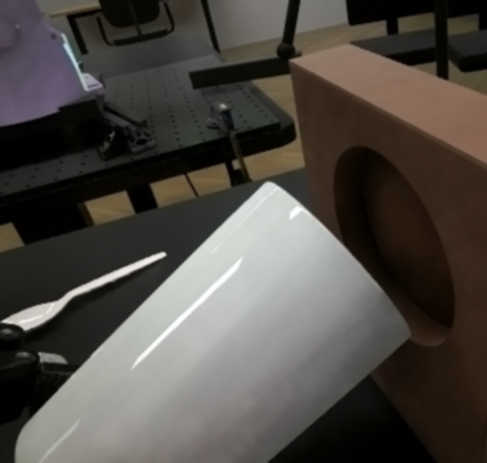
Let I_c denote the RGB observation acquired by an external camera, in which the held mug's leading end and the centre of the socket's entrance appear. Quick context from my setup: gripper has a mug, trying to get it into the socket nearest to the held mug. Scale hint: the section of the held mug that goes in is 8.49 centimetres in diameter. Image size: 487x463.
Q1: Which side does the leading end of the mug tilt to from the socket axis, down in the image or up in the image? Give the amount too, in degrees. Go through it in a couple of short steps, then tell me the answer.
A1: Leading end at x=337, y=258
50 mm back along its center line: x=246, y=343
If it were straight, that would be at x=222, y=307
The difference has a component of 43.4 px down in the image
At about 2.58 px/mm, that's 43.4 / 2.58 = 16.8 mm
Its back end leans asin(16.8 / 50) = 20° that way, so its leading end points up in the image
Final answer: up, 20 degrees
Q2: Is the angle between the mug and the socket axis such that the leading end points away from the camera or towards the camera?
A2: towards
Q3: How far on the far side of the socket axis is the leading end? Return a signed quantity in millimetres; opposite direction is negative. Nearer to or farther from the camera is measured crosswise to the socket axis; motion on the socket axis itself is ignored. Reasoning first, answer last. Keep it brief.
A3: Leading end at x=337, y=258, socket at x=384, y=248
Gap along the axis ≈ 18.0 mm
Pushed straight in, it lands at x=374, y=242
Its miss has a component of 7.2 px away from the camera
Scale that way ≈ 0.98 px/mm
Offset = 7.2 / 0.98 = 7.3 mm
Final answer: 7.3
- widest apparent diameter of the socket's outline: 215 px
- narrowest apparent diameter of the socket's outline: 90 px
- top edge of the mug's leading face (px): x=267, y=183
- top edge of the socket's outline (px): x=342, y=152
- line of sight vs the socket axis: 66 degrees
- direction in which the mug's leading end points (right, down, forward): [0.73, -0.67, 0.13]
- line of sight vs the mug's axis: 84 degrees
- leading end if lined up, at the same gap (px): x=346, y=264
